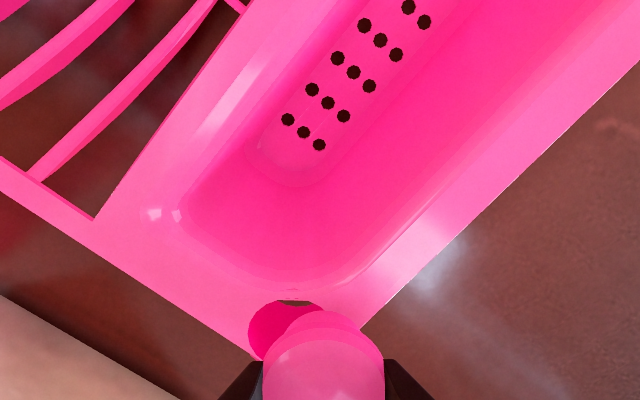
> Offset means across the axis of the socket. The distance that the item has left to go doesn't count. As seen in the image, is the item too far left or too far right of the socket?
Too far right

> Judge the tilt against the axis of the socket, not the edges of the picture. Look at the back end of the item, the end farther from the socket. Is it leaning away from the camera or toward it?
Toward it
